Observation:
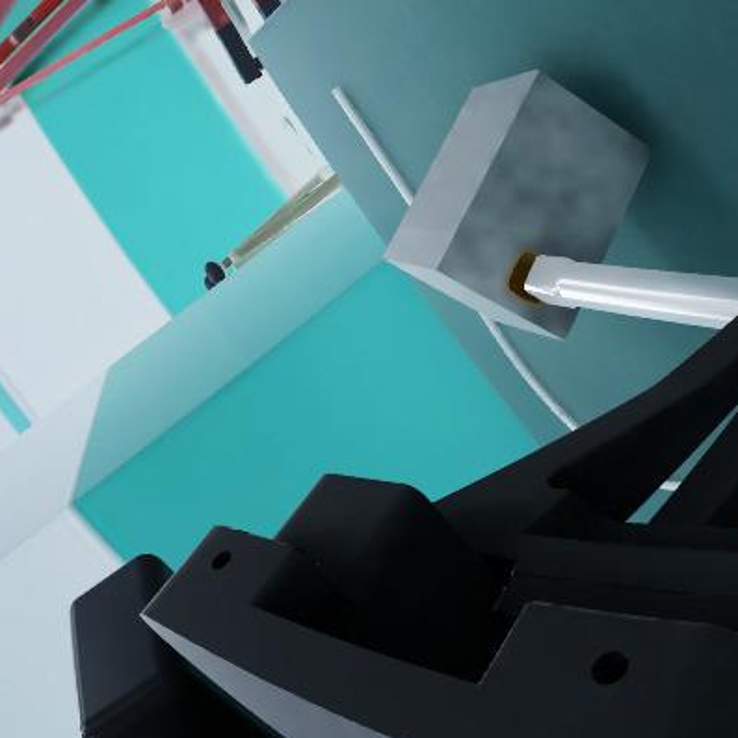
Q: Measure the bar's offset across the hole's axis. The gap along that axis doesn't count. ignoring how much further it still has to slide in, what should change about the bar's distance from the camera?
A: make it closer

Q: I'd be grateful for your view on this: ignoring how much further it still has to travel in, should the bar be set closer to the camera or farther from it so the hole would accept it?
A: closer

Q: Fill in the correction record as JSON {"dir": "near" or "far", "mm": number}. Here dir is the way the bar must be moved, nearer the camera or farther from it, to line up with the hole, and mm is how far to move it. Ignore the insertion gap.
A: {"dir": "near", "mm": 0.8}

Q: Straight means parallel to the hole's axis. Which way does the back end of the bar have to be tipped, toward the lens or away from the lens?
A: Toward the lens
